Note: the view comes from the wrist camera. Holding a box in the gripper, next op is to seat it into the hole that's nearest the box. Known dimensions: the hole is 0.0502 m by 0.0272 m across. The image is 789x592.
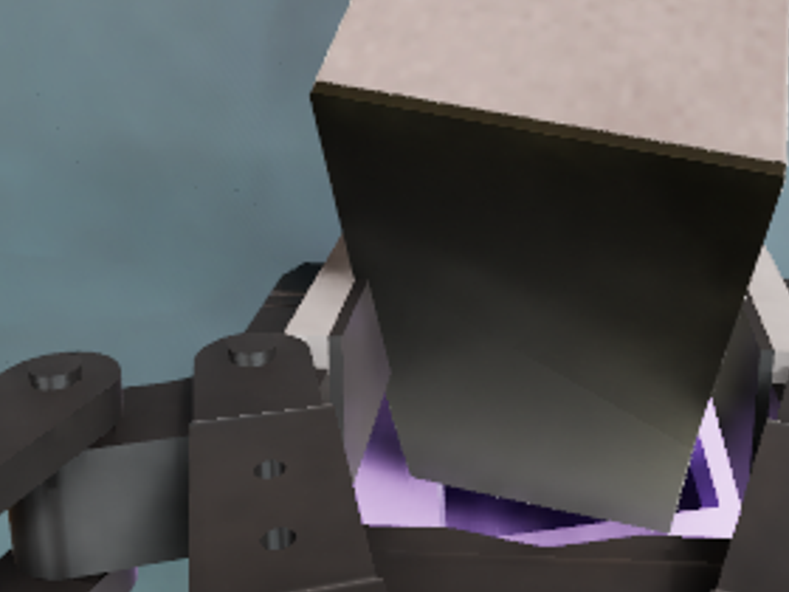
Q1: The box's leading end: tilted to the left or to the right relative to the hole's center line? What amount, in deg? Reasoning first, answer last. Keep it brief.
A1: Leading end at [552, 440]
50 mm back along its center line: [556, 314]
If it were straight, that would be at [550, 314]
The difference has a component of 6.1 px to the right
At about 6.74 px/mm, that's 6.1 / 6.74 = 0.9 mm
Its rear end leans asin(0.9 / 50) = 1° that way, so its leading end points to the left
=> 1° left
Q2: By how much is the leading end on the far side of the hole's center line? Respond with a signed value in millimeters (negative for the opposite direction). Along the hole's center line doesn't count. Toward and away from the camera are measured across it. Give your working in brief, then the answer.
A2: Leading end at [552, 440], hole at [570, 452]
Gap along the axis ≈ 1.4 mm
Pushed straight in, it lands at [552, 442]
Its miss has a component of 9.0 px further from the camera
Scale that way ≈ 5.23 px/mm
Offset = 9.0 / 5.23 = 1.7 mm
=> 1.7
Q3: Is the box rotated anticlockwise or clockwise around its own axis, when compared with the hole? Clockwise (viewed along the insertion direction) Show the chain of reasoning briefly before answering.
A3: Across its leading end, its midline runs from [428, 414] to [679, 467]
Matched to the hole, that would run from [424, 456] to [677, 424]
So it's rolled about 20° clockwise
=> clockwise
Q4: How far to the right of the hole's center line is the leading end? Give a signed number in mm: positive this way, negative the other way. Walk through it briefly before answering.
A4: Leading end at [552, 440], hole at [570, 452]
Gap along the axis ≈ 1.4 mm
Pushed straight in, it lands at [552, 442]
Its miss has a component of 18.7 px to the left
Scale that way ≈ 5.37 px/mm
Offset = 18.7 / 5.37 = 3.5 mm
=> -3.5
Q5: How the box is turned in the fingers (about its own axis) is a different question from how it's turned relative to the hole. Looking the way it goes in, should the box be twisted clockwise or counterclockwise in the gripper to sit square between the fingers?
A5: It should be twisted counterclockwise in the gripper.
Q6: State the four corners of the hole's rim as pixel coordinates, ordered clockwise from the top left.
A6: [431, 400], [688, 367], [720, 506], [441, 545]
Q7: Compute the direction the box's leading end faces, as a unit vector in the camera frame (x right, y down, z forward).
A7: [0.00, 0.60, 0.80]
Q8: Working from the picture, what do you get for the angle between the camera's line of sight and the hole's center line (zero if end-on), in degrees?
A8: 20
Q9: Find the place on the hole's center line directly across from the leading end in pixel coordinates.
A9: [571, 449]
